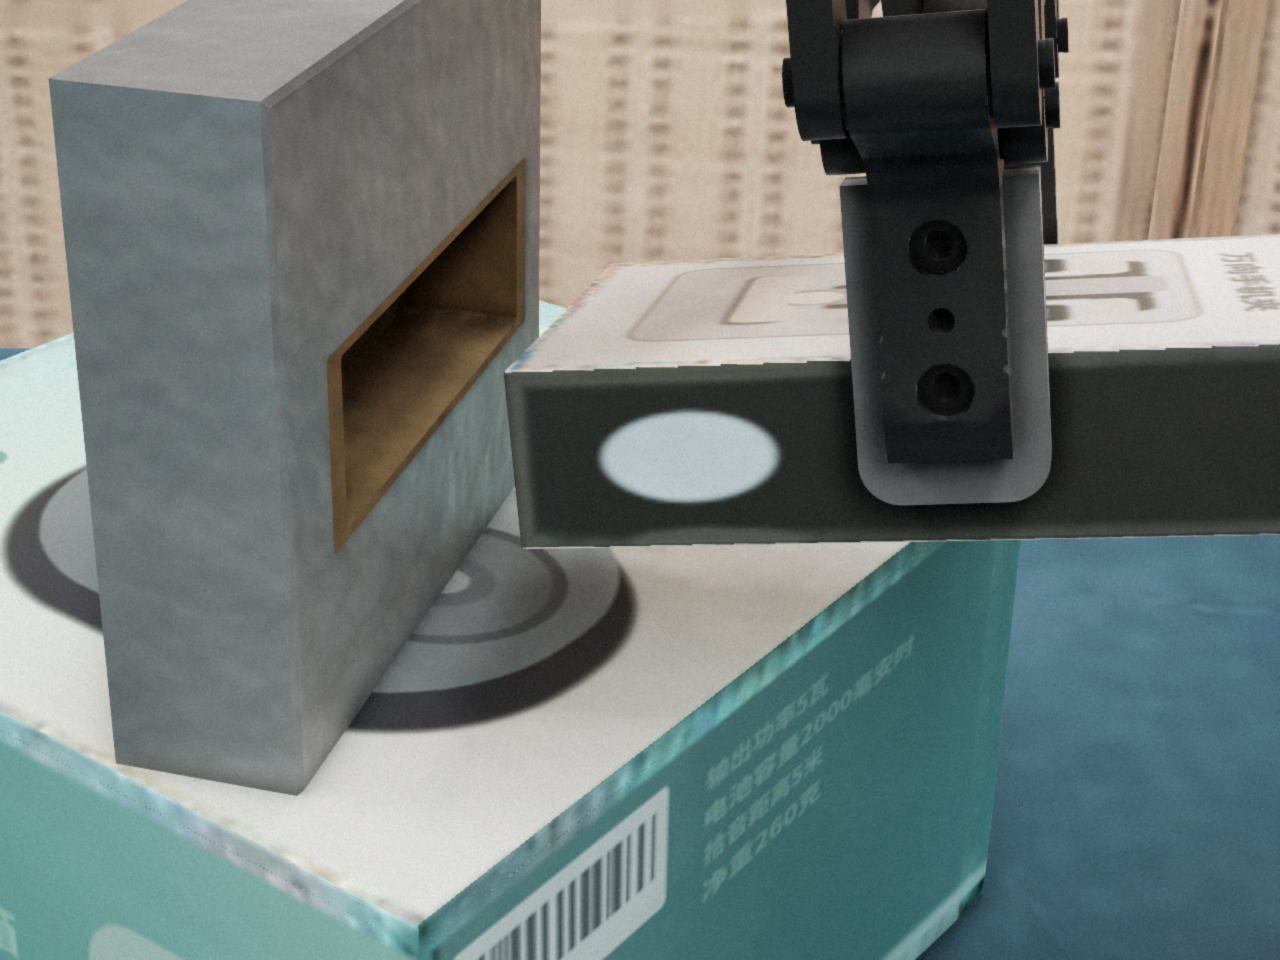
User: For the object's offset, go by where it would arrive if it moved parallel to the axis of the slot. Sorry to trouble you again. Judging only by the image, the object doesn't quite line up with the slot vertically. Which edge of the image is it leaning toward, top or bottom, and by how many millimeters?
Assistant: Bottom, 5 mm
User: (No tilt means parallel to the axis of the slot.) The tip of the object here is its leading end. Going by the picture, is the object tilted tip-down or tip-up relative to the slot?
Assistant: tip-down
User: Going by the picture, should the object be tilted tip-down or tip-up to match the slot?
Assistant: tip-up
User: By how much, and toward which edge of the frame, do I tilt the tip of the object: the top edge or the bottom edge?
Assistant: 9.6° toward the top edge
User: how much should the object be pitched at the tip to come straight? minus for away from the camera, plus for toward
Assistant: -1.8°
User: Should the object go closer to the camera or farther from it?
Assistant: Farther
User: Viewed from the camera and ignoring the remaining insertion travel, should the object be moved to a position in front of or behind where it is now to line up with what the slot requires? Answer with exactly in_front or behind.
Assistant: behind
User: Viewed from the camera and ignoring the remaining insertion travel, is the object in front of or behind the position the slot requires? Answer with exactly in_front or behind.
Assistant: in_front
